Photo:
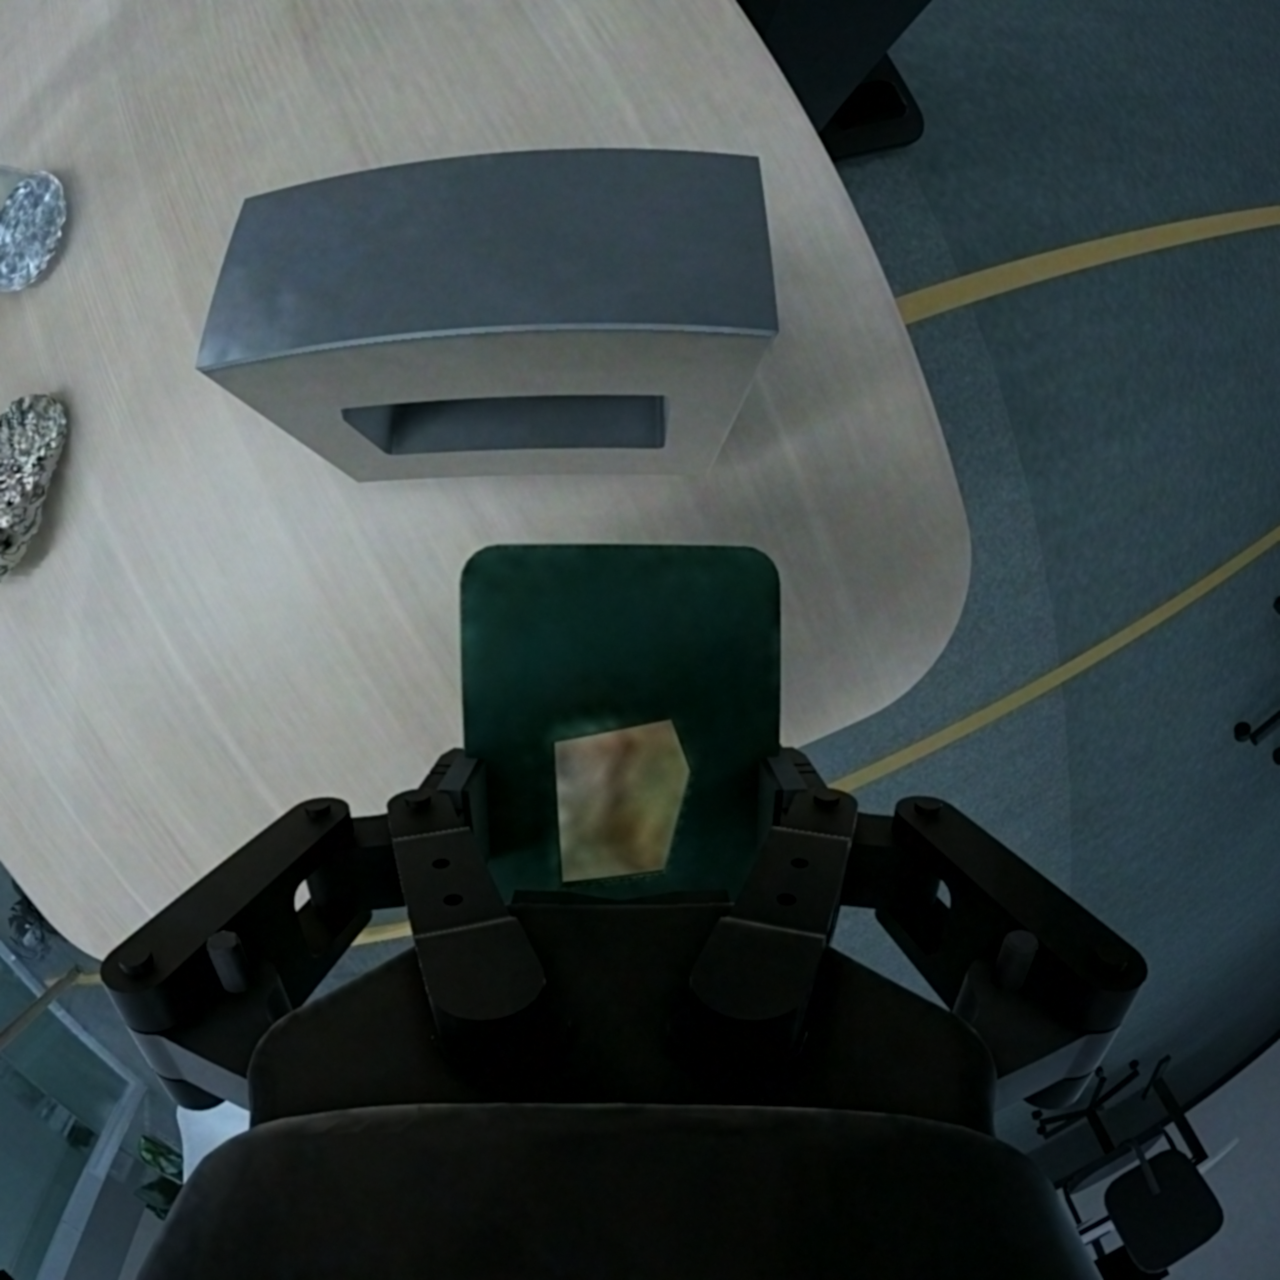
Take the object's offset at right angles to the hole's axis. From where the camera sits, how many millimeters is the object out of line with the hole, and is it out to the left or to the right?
26.8 mm, to the right

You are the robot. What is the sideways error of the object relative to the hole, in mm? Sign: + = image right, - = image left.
+26.8 mm

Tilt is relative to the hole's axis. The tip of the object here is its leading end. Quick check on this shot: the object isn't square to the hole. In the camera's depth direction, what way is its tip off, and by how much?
Toward the camera, 2°

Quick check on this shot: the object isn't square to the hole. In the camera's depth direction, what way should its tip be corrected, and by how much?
Away from the camera, 2°

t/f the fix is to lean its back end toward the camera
true

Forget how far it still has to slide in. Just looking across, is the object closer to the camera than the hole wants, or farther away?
farther away

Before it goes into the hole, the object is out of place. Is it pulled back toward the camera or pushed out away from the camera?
Pushed out

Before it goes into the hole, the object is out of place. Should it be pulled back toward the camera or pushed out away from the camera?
Pulled back
